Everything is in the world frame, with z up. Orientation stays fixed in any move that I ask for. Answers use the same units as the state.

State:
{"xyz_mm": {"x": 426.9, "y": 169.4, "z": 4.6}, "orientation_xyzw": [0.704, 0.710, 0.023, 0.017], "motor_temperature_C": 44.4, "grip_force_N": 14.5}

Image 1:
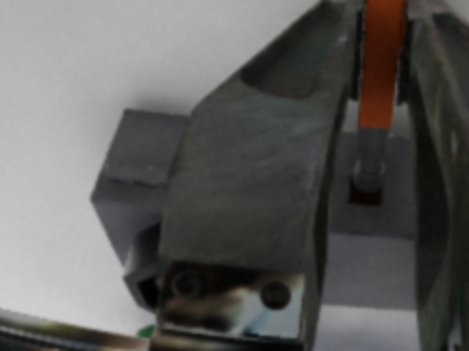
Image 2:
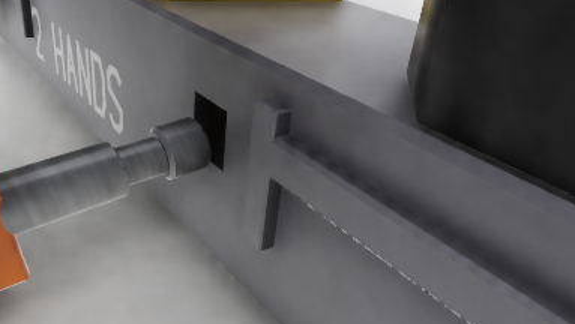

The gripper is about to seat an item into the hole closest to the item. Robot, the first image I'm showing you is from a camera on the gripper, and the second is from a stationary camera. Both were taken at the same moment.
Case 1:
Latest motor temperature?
44.4 C
